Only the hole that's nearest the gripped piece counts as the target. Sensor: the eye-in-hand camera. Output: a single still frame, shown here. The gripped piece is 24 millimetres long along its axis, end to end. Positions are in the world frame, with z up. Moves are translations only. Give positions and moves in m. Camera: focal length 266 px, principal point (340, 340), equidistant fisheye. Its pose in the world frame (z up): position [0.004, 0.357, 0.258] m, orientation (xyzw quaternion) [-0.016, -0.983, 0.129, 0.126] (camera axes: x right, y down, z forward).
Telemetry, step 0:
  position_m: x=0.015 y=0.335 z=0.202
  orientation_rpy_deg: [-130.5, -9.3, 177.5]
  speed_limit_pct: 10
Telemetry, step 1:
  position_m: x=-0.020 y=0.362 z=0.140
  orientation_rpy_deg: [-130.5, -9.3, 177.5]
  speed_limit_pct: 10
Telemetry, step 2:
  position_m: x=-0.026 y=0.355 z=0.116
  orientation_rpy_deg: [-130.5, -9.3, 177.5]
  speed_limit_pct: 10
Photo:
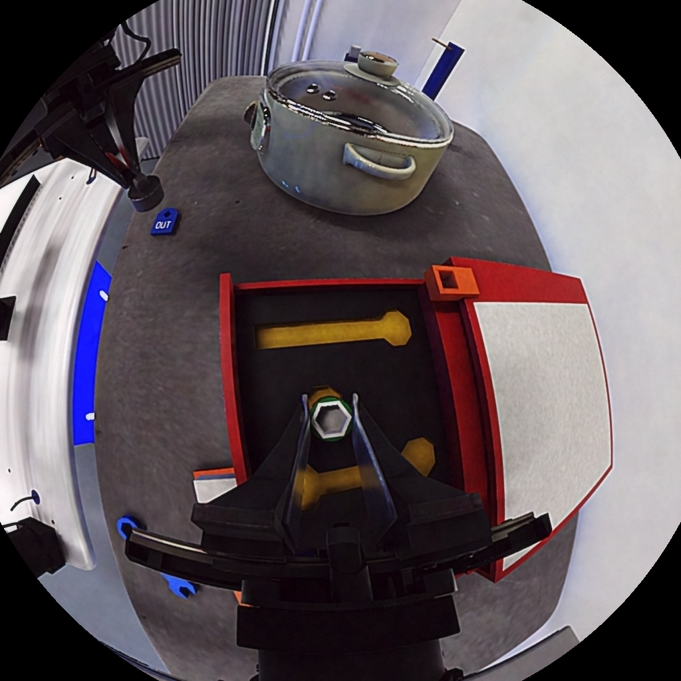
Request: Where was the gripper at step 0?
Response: x=0.015 y=0.335 z=0.202
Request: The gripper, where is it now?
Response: x=-0.026 y=0.355 z=0.116
